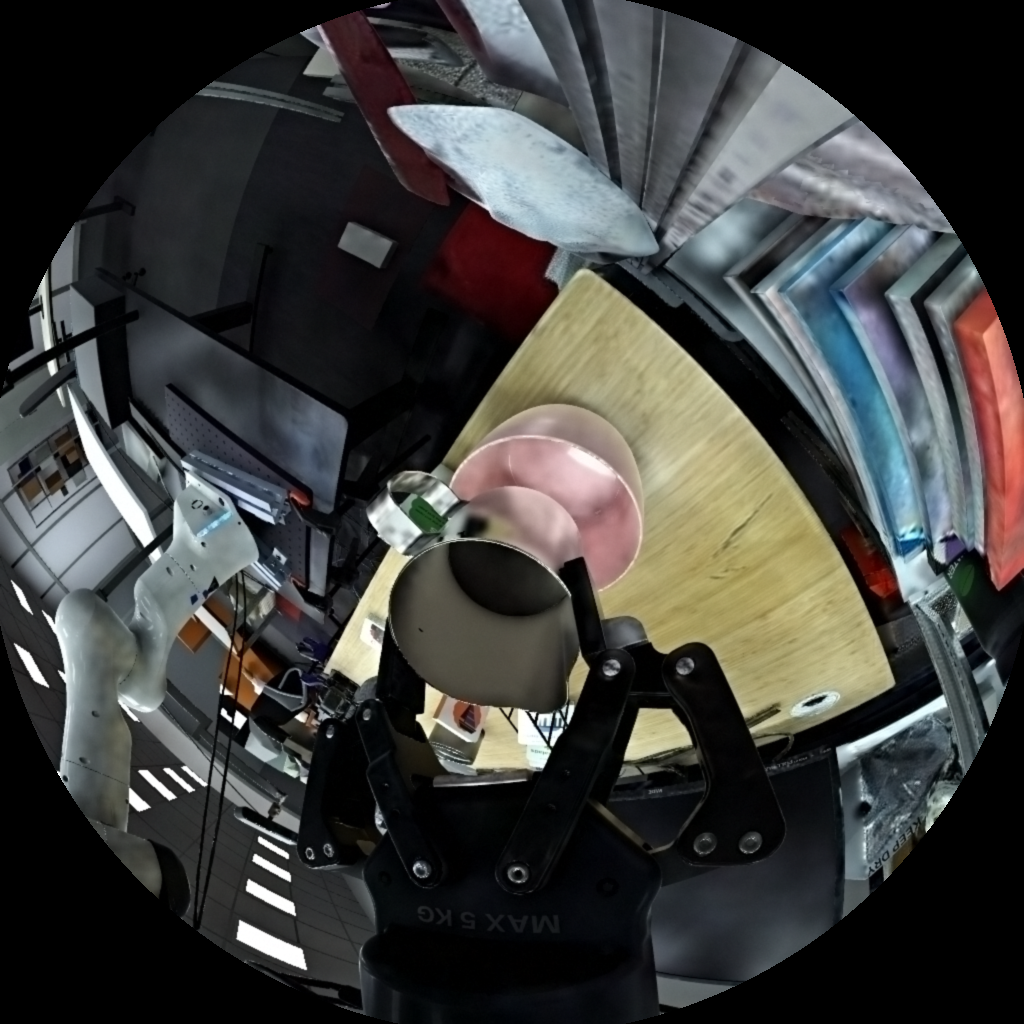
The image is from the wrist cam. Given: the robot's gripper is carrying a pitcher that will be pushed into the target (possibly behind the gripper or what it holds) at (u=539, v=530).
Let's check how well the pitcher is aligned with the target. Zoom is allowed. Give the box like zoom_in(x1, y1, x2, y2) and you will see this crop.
zoom_in(340, 370, 750, 780)
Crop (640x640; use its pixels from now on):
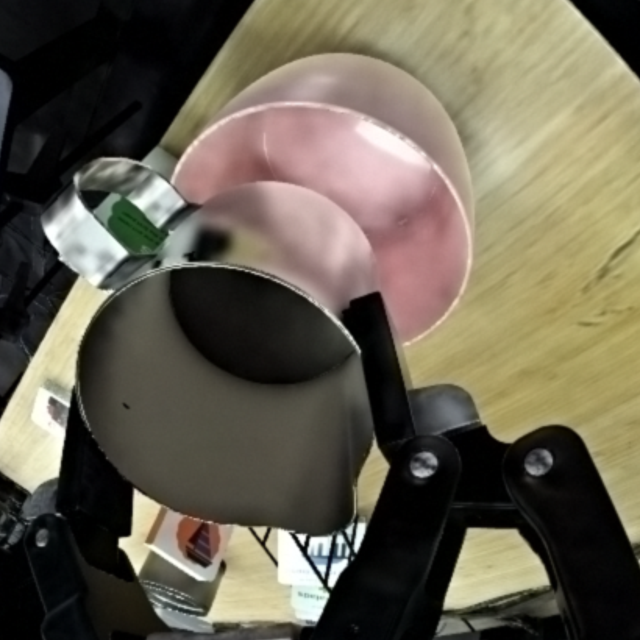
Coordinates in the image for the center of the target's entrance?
(311, 250)
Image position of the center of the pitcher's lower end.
(270, 289)
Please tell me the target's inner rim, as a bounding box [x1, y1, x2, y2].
[170, 107, 466, 355]
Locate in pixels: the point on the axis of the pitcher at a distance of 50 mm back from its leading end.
(245, 348)
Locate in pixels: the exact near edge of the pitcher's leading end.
(310, 188)
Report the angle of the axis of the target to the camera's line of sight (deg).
40 deg
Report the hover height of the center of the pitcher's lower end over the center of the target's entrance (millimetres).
29.8 mm
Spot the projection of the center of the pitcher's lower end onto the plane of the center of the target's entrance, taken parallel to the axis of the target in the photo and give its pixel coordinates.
(292, 240)
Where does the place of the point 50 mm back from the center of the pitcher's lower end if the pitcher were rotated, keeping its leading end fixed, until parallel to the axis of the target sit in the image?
(221, 398)
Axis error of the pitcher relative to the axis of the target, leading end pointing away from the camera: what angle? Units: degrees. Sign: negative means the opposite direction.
25
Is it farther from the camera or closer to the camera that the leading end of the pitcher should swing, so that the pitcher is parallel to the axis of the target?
Closer
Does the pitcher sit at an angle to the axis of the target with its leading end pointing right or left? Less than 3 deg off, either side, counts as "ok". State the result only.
ok
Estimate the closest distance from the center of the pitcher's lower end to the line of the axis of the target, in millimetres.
8.5 mm
